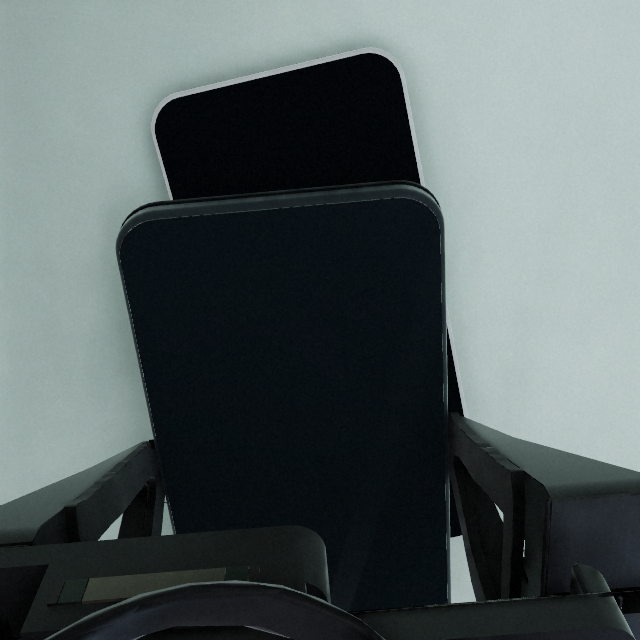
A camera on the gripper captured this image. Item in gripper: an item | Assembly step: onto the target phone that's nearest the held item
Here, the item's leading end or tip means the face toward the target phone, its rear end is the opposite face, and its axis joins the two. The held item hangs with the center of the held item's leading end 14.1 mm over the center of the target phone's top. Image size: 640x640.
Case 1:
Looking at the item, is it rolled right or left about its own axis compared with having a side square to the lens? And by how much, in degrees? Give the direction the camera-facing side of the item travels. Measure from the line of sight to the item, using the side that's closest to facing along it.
5 deg left
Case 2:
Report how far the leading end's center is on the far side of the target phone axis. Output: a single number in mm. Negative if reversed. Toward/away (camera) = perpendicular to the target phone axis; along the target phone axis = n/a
30.0
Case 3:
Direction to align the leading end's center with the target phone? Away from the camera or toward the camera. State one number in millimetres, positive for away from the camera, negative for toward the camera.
-30.0
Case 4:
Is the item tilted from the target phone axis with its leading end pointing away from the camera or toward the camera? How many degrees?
8 deg toward
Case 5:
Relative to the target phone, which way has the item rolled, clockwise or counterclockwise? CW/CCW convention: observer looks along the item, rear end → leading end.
clockwise
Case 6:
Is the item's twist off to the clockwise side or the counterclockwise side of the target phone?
clockwise
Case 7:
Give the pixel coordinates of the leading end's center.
[304, 452]
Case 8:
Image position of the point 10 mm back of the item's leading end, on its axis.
[305, 472]
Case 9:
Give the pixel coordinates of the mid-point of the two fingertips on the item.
[303, 446]
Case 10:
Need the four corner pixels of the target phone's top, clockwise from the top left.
[144, 103], [396, 43], [486, 531], [276, 574]
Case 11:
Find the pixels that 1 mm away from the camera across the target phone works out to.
3.3
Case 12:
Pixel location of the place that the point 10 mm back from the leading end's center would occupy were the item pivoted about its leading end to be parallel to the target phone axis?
[304, 468]
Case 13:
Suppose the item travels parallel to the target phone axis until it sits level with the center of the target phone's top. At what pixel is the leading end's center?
[305, 431]
